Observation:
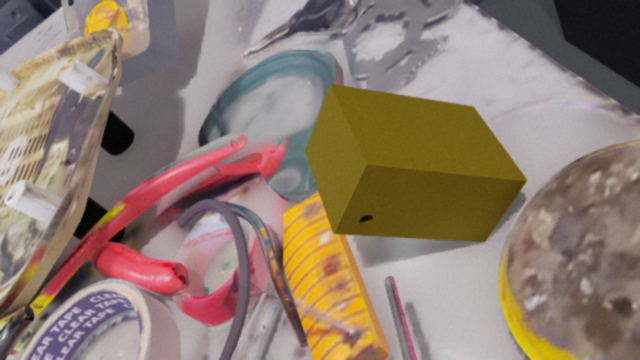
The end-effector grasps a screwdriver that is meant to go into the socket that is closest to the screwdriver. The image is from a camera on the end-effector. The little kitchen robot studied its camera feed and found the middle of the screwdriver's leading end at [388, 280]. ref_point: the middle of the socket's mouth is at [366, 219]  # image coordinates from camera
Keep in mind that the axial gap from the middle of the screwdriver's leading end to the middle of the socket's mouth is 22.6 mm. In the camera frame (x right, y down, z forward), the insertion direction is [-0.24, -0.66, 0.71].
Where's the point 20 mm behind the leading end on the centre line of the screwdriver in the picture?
[400, 318]

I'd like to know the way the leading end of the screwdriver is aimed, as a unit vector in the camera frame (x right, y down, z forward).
[-0.09, -0.47, 0.88]

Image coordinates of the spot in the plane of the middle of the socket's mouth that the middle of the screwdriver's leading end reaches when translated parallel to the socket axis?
[369, 233]

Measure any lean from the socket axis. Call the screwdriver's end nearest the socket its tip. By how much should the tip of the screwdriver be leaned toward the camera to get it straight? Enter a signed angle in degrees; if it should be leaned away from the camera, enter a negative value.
16°

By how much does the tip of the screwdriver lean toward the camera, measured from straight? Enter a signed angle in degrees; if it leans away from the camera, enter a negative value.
-16°

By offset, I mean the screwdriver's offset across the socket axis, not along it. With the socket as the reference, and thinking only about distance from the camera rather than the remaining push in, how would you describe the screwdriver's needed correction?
Closer to the camera

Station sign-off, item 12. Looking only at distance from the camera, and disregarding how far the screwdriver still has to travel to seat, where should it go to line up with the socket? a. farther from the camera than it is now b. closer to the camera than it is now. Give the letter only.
b

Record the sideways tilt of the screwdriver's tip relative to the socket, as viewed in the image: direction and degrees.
Right, 3°

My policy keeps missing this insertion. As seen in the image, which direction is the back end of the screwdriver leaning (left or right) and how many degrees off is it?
Left, 3 degrees
